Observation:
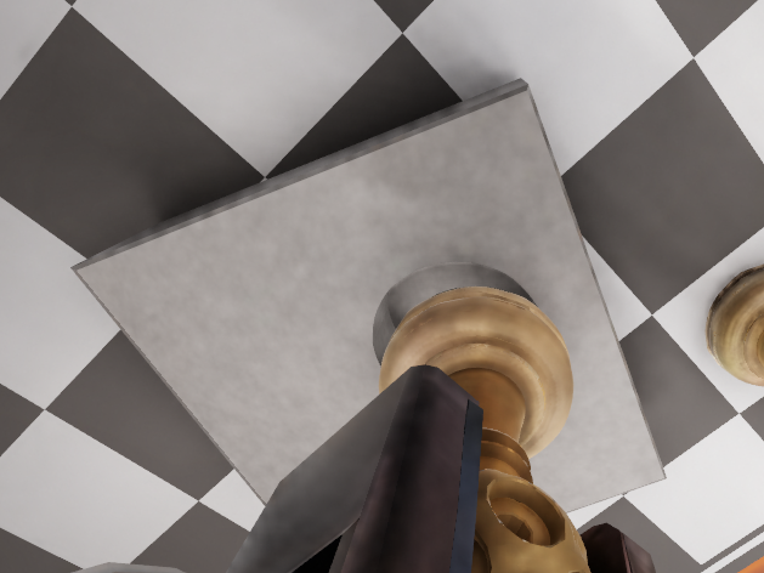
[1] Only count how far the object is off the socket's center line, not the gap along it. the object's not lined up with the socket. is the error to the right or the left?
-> to the right
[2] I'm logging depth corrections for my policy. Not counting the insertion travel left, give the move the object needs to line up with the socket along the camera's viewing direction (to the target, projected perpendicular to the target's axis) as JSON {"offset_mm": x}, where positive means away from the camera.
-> {"offset_mm": 3.2}
